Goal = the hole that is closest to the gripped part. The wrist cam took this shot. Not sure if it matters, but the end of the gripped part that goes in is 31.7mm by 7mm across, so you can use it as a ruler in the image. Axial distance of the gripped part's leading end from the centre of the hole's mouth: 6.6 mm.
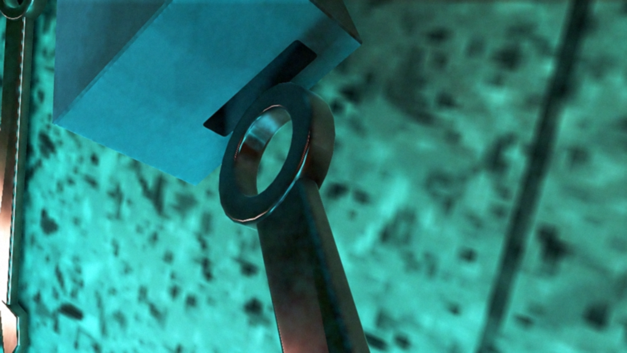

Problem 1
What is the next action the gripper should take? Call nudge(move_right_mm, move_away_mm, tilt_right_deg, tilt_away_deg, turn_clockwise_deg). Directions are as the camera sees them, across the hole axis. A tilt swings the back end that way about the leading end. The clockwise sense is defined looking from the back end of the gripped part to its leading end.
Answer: nudge(0.5, 0.1, 1, 5, 7)
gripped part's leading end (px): (261, 110)
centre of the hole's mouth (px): (258, 91)
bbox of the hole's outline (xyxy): [201, 38, 318, 137]
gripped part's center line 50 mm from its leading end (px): (307, 288)
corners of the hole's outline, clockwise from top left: (201, 125), (296, 38), (318, 55), (225, 137)
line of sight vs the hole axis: 43°
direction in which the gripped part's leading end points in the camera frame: [-0.22, -0.70, 0.68]
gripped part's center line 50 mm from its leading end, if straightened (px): (313, 301)
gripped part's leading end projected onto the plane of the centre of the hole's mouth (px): (256, 91)
